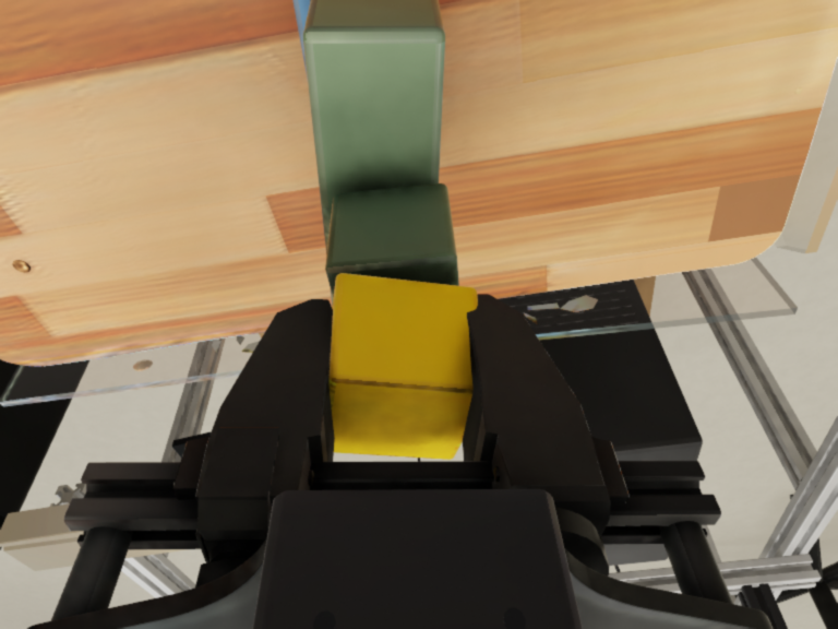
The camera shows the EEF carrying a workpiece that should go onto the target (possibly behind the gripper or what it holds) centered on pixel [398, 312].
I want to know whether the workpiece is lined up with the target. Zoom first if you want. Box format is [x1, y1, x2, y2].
[280, 220, 530, 470]
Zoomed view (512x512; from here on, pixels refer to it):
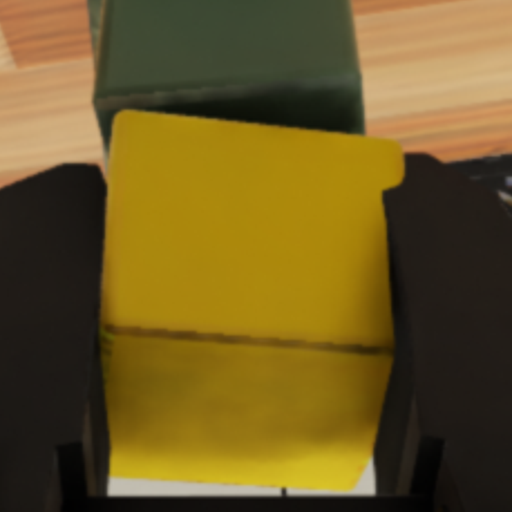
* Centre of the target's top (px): (242, 189)
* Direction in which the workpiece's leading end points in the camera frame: [-0.03, -0.78, 0.63]
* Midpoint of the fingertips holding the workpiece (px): (243, 234)
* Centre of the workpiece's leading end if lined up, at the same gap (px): (242, 208)
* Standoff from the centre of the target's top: 3.0 mm
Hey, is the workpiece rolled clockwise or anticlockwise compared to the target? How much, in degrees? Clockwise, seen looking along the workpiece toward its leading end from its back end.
Clockwise, 17°
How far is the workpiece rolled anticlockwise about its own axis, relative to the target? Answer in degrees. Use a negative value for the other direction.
-17
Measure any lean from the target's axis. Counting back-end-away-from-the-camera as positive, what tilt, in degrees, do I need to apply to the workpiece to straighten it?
-6 degrees
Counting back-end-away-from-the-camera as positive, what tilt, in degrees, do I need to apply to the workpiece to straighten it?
-6 degrees
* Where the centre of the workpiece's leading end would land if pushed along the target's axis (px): (239, 189)
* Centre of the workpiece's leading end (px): (239, 208)
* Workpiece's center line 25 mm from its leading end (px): (241, 409)
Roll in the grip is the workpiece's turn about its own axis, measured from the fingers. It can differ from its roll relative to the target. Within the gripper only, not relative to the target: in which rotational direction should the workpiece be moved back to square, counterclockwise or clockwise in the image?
Counterclockwise
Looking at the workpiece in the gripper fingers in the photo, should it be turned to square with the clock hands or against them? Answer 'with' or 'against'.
against
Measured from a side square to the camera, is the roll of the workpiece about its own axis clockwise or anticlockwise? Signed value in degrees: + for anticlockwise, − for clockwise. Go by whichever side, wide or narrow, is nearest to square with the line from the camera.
-10
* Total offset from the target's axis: 0.3 mm
